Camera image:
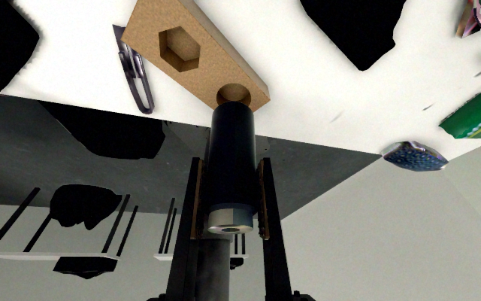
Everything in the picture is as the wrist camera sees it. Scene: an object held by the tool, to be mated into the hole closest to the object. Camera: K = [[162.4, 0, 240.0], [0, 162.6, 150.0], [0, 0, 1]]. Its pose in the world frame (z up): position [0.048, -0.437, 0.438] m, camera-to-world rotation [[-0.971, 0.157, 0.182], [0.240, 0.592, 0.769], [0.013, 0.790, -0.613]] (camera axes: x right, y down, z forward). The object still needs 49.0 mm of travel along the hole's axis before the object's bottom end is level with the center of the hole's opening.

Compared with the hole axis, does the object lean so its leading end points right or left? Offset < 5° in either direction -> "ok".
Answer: ok
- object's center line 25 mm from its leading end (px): (233, 136)

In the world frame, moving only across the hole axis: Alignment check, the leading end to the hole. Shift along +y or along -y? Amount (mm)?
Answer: 13.3 mm +y

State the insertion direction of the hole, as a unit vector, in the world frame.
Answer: [0.00, 0.00, -1.00]

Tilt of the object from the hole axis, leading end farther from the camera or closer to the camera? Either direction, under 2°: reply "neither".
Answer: neither
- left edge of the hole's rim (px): (216, 98)
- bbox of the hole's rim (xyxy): [216, 83, 251, 113]
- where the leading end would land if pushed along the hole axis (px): (233, 89)

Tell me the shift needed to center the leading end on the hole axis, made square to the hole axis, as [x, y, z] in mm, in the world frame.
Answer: [3.8, 13.3, 0.0]

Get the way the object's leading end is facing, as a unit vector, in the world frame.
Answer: [0.00, -0.01, -1.00]
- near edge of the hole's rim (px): (234, 83)

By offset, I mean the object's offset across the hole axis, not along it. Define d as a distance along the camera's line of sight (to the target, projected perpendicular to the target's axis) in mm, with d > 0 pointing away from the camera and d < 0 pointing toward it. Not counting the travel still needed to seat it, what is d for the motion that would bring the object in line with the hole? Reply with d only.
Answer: 13.8

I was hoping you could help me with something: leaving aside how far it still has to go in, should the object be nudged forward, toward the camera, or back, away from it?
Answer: back
